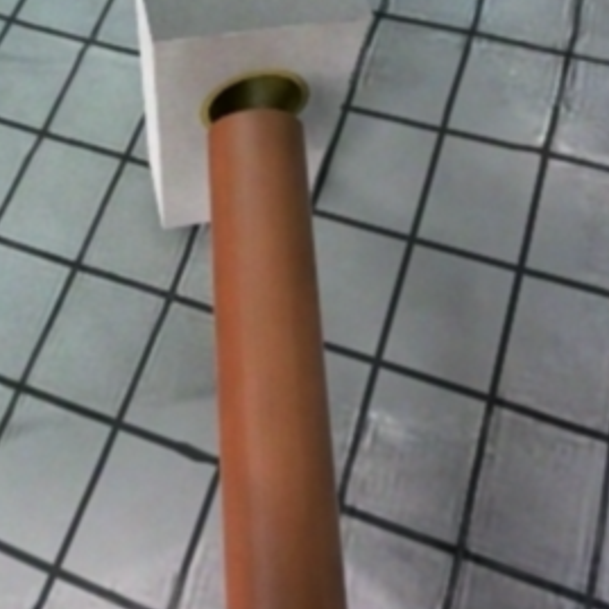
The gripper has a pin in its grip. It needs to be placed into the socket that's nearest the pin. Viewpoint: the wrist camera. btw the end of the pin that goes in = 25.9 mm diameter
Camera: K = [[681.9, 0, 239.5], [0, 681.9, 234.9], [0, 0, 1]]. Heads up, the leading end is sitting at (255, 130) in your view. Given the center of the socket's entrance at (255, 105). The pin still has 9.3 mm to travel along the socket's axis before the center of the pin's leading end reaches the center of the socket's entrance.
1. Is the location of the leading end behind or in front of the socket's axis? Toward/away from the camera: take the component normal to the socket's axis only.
In front
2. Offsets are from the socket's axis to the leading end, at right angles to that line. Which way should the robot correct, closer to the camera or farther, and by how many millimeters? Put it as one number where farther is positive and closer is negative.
+3.0 mm
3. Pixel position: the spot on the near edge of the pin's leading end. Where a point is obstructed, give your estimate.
(248, 106)
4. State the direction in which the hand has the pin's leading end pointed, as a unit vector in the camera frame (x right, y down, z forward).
[-0.05, -0.95, 0.32]
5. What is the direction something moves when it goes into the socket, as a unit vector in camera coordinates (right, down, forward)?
[-0.22, -0.89, 0.40]
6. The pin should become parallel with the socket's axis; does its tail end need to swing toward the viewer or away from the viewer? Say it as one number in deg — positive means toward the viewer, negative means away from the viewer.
4
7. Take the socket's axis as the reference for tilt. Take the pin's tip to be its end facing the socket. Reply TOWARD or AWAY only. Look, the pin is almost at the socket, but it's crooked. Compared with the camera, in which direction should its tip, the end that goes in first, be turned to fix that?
AWAY
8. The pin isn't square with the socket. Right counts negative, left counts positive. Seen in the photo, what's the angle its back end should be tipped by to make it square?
-10°
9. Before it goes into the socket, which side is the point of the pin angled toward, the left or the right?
It's angled toward the right.
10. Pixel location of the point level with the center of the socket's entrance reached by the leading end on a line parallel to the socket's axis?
(247, 101)
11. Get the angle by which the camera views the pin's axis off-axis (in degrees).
63°
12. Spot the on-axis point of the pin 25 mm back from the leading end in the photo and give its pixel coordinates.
(261, 217)
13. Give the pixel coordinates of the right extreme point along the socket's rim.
(301, 92)
